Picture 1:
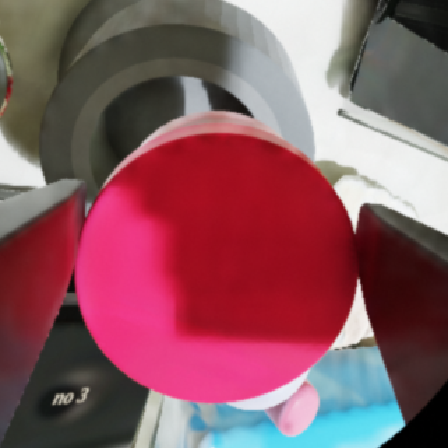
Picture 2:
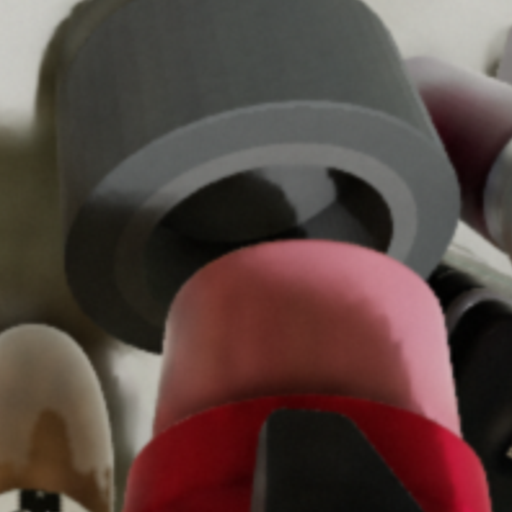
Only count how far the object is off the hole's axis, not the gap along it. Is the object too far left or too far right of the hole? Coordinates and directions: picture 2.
right
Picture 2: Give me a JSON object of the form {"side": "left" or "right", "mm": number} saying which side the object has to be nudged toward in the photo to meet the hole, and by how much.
{"side": "left", "mm": 3.0}
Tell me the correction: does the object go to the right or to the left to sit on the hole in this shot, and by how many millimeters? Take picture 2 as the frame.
To the left, 3.0 millimeters
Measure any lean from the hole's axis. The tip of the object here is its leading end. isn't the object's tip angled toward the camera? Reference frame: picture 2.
no
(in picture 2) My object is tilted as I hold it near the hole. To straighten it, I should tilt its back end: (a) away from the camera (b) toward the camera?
a
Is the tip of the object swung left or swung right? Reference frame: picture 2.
It's swung right.
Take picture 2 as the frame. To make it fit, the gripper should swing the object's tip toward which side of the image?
Left
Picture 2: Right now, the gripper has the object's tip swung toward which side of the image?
Right
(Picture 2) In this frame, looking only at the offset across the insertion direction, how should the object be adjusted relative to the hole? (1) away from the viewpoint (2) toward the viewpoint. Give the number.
1
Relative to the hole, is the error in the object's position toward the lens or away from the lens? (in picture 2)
Toward the lens
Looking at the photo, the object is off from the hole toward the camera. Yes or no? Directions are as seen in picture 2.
Yes
